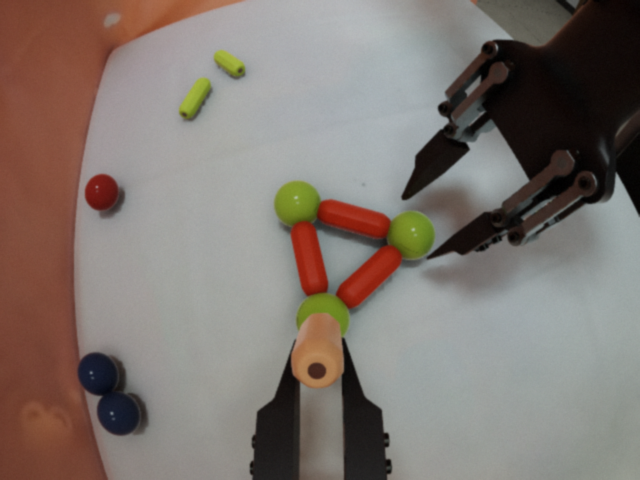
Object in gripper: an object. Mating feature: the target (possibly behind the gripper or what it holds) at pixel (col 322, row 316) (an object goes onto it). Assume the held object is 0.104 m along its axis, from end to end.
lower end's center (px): (322, 315)
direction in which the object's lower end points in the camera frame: [0.03, 0.00, 1.00]
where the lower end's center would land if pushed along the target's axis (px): (322, 316)
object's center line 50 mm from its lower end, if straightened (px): (318, 299)
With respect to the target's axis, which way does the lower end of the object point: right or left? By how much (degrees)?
left, 0.1 deg
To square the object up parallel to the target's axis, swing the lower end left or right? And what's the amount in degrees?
right, 0.1 deg
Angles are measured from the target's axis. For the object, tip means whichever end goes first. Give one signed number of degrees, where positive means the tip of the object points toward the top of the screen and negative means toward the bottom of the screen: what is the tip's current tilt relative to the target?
20.9
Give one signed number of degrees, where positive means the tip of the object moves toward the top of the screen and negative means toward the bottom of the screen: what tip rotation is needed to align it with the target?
-20.9
